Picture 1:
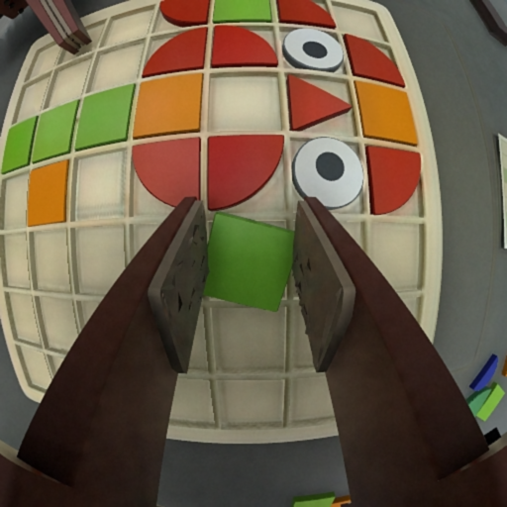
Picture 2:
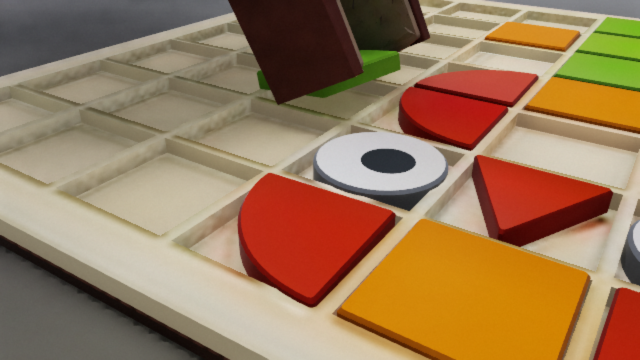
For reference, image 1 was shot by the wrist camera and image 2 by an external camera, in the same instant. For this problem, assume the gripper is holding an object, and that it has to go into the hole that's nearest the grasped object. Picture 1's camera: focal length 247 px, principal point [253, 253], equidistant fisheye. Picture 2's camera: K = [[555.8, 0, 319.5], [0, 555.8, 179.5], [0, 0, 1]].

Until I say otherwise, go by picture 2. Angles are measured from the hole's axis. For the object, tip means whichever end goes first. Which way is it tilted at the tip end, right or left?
right
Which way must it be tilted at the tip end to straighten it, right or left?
left
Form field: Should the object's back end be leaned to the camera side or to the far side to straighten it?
The back end should be leaned 6° to the camera side.
